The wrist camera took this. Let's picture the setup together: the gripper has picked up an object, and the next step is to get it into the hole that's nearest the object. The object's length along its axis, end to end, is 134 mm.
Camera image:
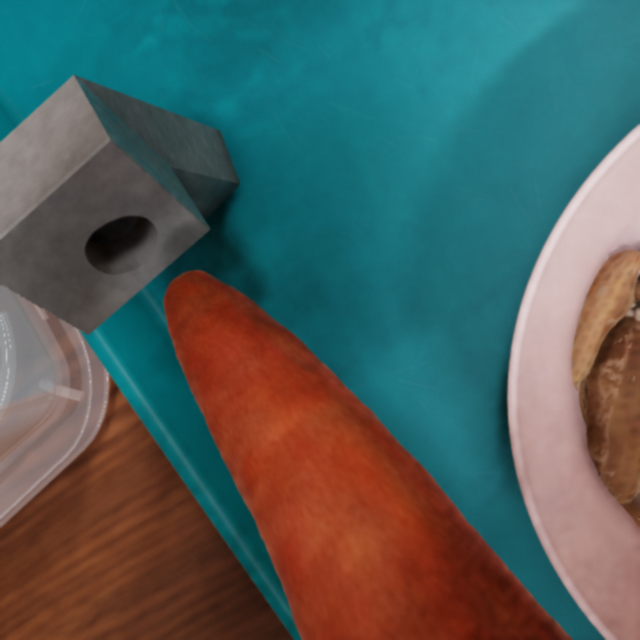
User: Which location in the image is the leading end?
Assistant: x=183, y=282
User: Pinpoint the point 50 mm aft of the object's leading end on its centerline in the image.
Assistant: x=325, y=504
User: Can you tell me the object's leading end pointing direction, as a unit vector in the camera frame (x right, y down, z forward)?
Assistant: [-0.48, -0.59, 0.66]
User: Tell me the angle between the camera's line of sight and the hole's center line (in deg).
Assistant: 39.8 degrees
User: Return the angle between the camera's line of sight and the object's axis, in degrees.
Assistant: 40.6 degrees
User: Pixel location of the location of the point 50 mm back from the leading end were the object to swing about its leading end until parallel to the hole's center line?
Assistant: x=318, y=523
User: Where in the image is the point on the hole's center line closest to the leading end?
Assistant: x=155, y=309
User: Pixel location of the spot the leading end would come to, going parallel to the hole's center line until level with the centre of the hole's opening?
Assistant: x=148, y=219
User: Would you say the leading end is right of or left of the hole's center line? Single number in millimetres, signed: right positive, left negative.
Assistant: +6.3
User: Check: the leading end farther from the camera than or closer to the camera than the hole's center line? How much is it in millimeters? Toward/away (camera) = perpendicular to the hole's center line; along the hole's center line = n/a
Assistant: Closer, 2.8 mm
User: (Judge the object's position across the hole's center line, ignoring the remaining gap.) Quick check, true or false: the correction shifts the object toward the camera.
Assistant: False
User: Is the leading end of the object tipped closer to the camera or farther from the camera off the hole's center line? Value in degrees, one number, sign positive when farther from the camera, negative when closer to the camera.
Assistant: +3.8
